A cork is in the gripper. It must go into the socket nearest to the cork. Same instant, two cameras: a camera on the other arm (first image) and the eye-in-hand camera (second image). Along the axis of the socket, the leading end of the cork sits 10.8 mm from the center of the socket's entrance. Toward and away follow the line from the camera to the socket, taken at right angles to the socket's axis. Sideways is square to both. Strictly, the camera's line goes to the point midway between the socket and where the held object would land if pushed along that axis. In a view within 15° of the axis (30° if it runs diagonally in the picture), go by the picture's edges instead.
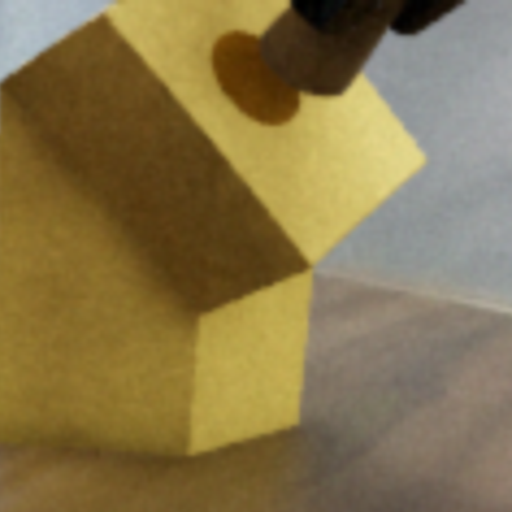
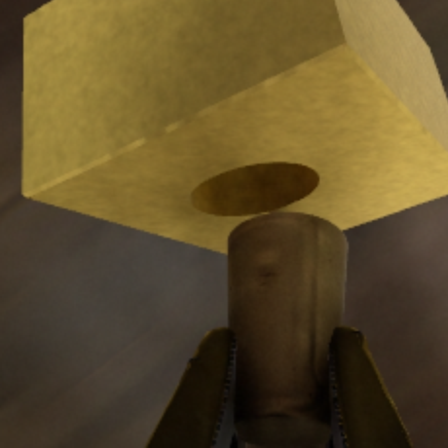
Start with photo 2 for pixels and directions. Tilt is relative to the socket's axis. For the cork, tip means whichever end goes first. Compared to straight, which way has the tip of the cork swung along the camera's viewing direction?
Away from the camera
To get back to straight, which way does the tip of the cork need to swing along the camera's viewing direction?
Toward the camera
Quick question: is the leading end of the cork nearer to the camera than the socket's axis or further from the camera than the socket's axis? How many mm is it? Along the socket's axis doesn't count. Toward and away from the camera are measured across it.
0.3 mm further
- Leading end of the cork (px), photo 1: [305, 61]
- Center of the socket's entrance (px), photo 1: [256, 78]
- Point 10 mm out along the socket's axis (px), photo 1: [289, 60]
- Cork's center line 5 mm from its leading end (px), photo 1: [316, 47]
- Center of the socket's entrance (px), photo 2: [255, 191]
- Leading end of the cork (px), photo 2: [287, 244]
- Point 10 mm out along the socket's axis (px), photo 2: [264, 244]
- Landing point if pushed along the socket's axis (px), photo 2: [276, 188]
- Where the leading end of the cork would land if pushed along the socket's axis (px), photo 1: [270, 79]
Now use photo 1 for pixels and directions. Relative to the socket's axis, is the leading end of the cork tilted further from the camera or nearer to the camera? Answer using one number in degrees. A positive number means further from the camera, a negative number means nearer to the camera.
5
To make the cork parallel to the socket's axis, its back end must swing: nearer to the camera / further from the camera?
Further
